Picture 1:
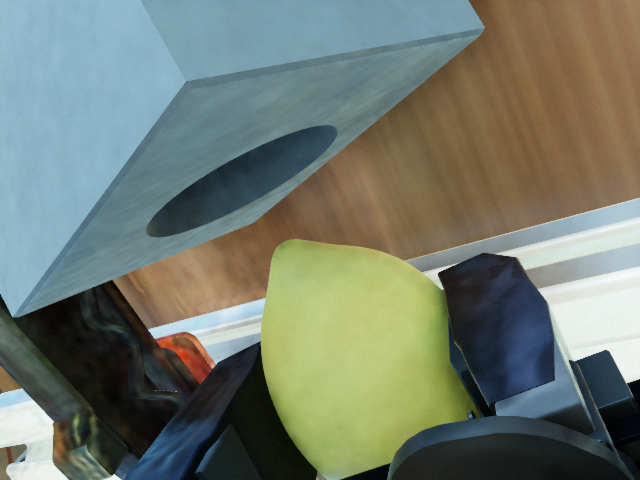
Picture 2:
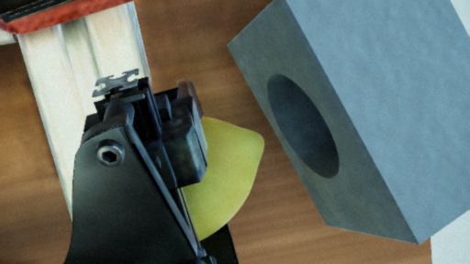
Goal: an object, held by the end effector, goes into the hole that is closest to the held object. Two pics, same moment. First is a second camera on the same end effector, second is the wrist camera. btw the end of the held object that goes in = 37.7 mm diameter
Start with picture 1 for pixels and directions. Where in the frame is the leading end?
(281, 243)

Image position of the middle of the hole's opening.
(244, 183)

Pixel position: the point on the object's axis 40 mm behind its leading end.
(403, 409)

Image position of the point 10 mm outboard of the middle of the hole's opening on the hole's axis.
(271, 230)

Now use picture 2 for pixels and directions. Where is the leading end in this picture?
(263, 138)

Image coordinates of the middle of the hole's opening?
(301, 127)

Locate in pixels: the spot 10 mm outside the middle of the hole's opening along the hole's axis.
(276, 141)

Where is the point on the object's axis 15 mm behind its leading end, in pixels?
(222, 159)

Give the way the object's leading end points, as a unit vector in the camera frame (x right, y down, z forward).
[0.89, -0.45, 0.06]

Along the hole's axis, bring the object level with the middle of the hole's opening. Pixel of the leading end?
(293, 120)

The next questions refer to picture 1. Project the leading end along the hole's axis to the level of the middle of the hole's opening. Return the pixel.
(249, 186)

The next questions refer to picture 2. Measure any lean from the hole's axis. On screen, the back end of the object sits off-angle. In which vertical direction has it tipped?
Up

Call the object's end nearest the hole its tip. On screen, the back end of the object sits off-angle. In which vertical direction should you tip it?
Down

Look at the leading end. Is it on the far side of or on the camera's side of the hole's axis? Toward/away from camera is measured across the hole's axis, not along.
far side

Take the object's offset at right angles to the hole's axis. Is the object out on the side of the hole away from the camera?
Yes

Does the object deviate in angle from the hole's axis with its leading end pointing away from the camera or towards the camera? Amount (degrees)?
towards, 11 deg

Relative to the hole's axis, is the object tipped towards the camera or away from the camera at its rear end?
away

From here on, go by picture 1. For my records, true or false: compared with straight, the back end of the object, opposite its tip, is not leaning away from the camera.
False

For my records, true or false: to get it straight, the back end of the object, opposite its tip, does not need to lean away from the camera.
True
